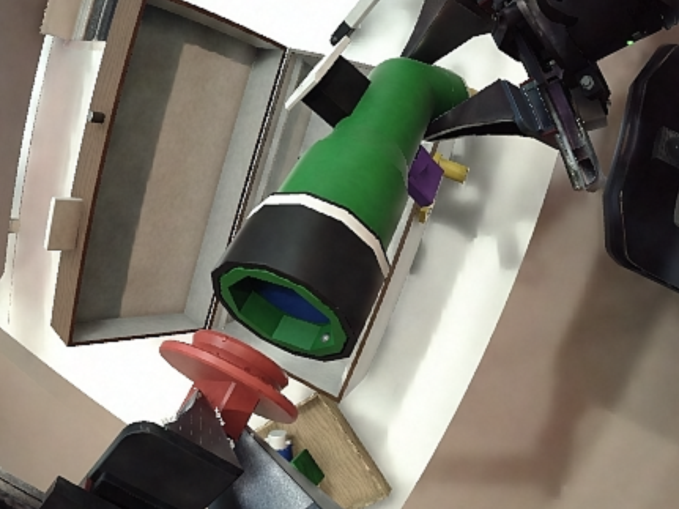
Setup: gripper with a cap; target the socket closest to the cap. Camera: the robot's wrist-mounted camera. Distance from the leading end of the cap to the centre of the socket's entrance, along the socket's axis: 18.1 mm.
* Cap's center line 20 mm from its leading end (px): (217, 402)
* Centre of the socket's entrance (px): (280, 315)
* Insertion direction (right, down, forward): [0.48, -0.79, 0.38]

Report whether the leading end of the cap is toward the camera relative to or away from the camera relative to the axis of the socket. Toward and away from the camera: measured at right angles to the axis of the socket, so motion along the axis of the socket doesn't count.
Away

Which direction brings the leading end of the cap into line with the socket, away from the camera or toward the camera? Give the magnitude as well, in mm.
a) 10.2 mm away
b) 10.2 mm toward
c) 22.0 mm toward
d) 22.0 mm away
b
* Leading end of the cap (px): (242, 356)
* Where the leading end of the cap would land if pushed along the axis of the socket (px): (264, 319)
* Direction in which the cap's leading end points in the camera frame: [0.47, -0.83, 0.30]

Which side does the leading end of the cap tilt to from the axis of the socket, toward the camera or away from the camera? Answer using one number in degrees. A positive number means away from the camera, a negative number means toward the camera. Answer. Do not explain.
-5
